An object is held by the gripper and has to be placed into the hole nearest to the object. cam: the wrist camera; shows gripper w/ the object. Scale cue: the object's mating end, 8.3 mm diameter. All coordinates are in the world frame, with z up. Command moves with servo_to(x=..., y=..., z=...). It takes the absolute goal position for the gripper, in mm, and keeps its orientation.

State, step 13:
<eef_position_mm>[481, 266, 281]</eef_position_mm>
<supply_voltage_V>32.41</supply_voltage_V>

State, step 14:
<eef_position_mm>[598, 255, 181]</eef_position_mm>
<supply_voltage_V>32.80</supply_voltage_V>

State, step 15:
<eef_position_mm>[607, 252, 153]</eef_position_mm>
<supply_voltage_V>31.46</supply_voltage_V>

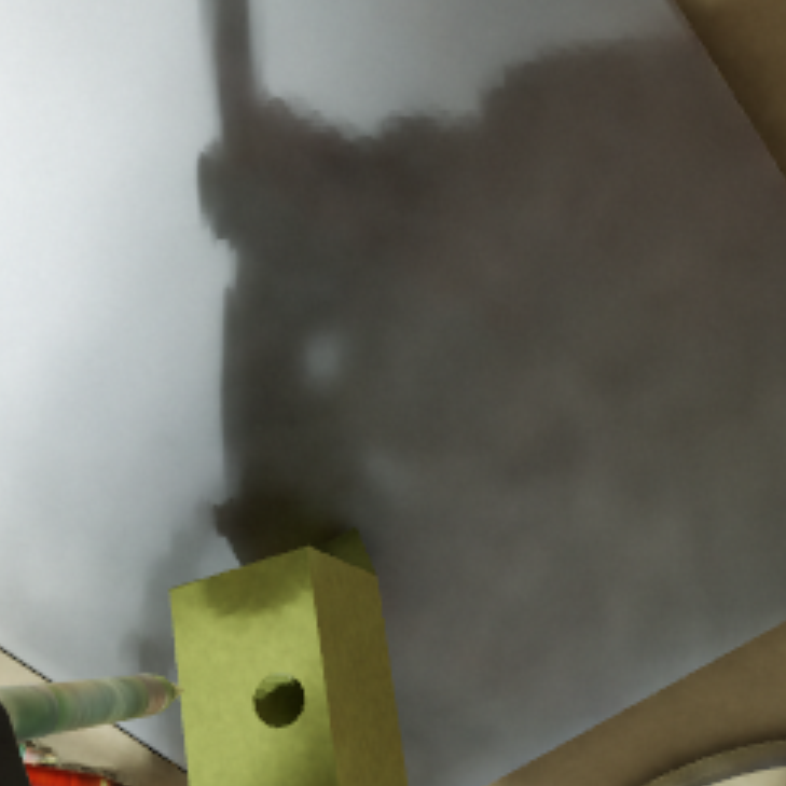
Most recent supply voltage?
31.46 V
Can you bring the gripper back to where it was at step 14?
servo_to(x=598, y=255, z=181)
